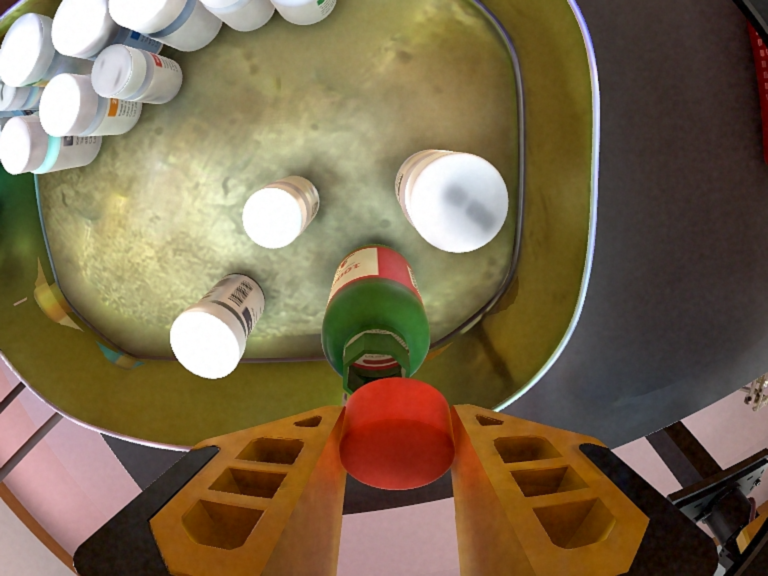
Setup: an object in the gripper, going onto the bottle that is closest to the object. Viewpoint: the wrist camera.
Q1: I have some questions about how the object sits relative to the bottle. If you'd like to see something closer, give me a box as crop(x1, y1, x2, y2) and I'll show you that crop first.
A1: crop(300, 270, 500, 470)
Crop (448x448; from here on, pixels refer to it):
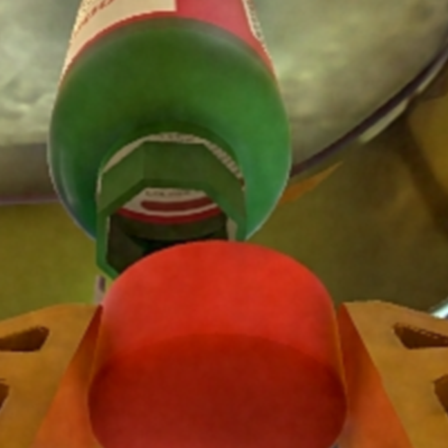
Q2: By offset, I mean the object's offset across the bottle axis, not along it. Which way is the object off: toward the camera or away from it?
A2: Toward the camera, 2.9 mm.
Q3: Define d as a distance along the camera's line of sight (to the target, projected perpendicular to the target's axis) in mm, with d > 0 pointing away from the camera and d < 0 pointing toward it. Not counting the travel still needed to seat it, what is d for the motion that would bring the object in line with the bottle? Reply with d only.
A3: 2.9
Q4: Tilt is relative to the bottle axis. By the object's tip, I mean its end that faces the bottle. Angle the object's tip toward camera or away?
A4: away
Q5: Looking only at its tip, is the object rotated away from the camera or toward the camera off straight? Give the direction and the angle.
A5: Toward the camera, 5°
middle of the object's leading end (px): [217, 327]
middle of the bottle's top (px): [169, 244]
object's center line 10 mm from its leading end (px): [216, 392]
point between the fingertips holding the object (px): [221, 341]
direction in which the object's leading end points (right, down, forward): [0.03, -0.44, 0.90]
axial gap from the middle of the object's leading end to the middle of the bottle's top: 21.8 mm
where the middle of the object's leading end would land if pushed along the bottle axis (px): [207, 225]
